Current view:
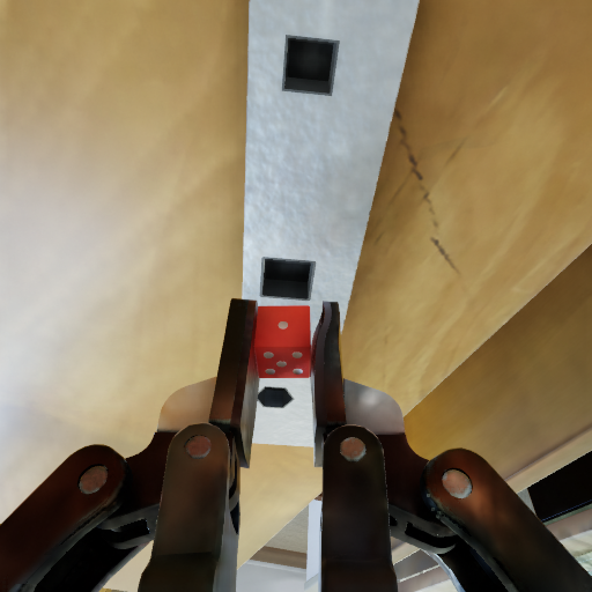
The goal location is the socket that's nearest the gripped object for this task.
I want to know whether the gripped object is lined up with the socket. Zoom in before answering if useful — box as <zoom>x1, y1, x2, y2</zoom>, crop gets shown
<zoom>200, 200, 390, 390</zoom>
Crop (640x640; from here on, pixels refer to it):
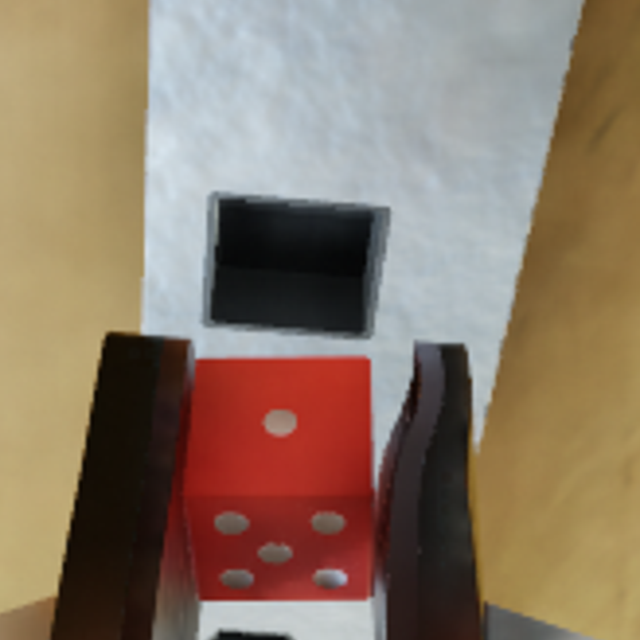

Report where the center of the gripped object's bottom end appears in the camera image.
(285, 411)

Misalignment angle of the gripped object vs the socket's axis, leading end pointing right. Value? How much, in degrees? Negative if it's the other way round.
-0.8

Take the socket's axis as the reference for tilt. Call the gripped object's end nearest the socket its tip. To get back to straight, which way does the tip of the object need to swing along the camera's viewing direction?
Away from the camera

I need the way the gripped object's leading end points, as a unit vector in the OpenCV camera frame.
[0.01, -0.72, 0.69]

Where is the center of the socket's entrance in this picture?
(293, 269)

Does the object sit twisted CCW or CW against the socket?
It sits twisted 6.4° CCW.

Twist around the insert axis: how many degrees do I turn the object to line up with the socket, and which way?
6.4°, clockwise

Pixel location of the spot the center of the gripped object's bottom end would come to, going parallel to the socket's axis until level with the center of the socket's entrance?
(293, 243)

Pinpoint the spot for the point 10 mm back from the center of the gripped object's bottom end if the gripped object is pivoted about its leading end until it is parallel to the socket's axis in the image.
(281, 502)

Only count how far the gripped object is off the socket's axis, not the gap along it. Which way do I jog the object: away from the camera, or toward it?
away

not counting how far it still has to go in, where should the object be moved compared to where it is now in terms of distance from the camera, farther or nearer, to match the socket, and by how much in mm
farther, 3.1 mm

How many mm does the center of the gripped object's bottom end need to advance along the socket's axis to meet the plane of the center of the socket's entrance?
21.9 mm

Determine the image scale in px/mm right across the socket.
10.6
